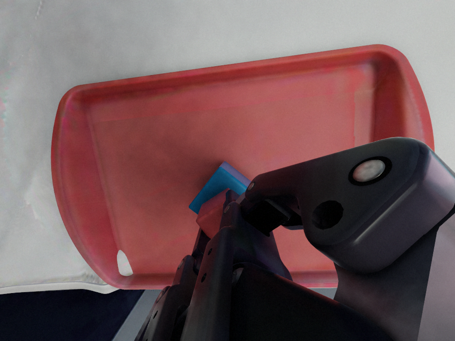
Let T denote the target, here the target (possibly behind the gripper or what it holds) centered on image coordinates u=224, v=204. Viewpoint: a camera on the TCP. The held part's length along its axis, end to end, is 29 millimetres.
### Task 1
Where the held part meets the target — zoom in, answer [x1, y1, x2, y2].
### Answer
[140, 140, 260, 260]
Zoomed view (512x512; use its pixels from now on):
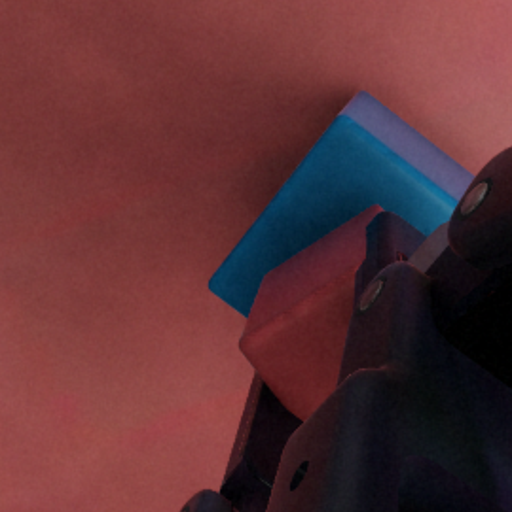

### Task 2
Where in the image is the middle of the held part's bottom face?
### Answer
(358, 292)

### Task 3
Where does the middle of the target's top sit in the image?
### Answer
(362, 274)

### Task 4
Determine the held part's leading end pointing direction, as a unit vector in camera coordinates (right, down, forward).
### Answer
[-0.01, -0.19, 0.98]

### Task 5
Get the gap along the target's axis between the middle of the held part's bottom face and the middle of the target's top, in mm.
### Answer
2.6 mm

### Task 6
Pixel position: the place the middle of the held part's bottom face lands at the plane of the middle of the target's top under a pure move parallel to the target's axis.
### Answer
(359, 287)

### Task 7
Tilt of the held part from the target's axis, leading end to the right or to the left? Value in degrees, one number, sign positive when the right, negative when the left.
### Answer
-5

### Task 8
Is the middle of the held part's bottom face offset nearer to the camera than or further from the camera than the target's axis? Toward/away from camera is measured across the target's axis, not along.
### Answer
further

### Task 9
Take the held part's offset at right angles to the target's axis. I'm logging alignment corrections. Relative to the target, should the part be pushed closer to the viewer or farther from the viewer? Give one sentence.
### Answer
It should be pushed closer to the viewer.

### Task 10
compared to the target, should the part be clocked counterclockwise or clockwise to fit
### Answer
counterclockwise

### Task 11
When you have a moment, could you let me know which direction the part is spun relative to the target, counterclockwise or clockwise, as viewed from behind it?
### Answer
Clockwise

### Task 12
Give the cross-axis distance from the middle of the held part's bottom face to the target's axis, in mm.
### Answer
2.8 mm
